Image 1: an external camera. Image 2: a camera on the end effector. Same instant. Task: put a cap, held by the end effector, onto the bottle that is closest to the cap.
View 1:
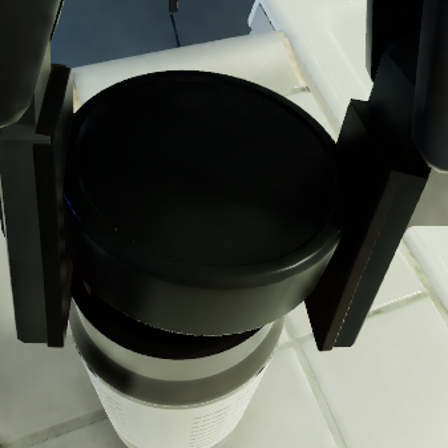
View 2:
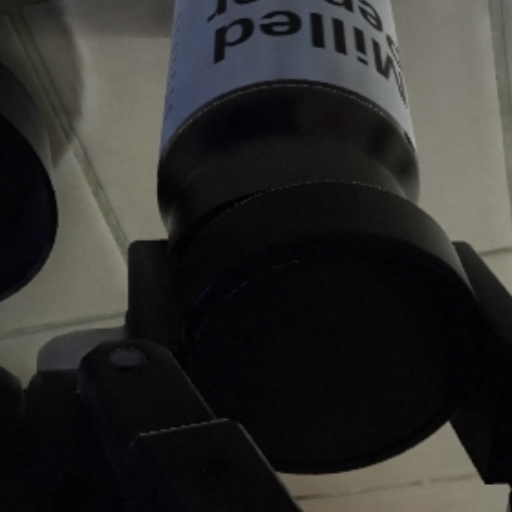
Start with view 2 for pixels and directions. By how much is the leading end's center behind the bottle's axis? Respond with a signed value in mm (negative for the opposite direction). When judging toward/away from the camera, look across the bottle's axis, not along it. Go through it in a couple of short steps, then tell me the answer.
View 2: leading end at (314, 305), bottle at (290, 284)
View 1: leading end at (200, 218), bottle at (181, 249)
Let g be the gap along the axis, d the offset away from view 2's camera, and s the offset to the right in view 2
s ≈ 3.4 mm
In view 2 it looks 3.3 mm out along the axis: 0.72 g + 0.69 d - 0.01 s = 3.3
In view 1 it looks 5.3 mm out along the axis: 0.47 g - 0.87 d + 0.15 s = 5.3
Solving: g = 6.5 mm, d = -2.0 mm
Answer: -2.0

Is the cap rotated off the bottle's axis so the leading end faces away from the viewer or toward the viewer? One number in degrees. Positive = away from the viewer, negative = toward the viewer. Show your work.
Leading end at (314, 305)
10 mm back along its center line: (324, 349)
If it were straight, that would be at (316, 357)
The difference has a component of 6.4 px toward the viewer
At about 4.57 px/mm, that's 6.4 / 4.57 = 1.4 mm
Its tail end leans asin(1.4 / 10) = 8° that way, so its leading end points away from the viewer
Answer: 8

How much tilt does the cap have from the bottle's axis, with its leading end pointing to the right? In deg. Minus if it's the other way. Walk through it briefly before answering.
Leading end at (314, 305)
10 mm back along its center line: (324, 349)
If it were straight, that would be at (316, 357)
The difference has a component of 7.5 px to the right
At about 7.07 px/mm, that's 7.5 / 7.07 = 1.1 mm
Its tail end leans asin(1.1 / 10) = 6° that way, so its leading end points to the left
Answer: -6

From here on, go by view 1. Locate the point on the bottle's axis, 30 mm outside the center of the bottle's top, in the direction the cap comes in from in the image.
(184, 140)

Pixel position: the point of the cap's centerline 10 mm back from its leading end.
(208, 177)

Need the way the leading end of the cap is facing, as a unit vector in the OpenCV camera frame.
[-0.20, 0.60, 0.77]

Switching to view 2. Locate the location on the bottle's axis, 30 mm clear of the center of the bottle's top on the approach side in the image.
(295, 444)

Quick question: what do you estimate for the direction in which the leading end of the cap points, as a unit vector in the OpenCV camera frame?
[-0.05, -0.57, 0.82]

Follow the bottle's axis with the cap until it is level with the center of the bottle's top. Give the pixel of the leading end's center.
(312, 274)

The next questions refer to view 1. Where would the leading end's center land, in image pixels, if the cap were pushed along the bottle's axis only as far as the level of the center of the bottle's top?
(199, 237)
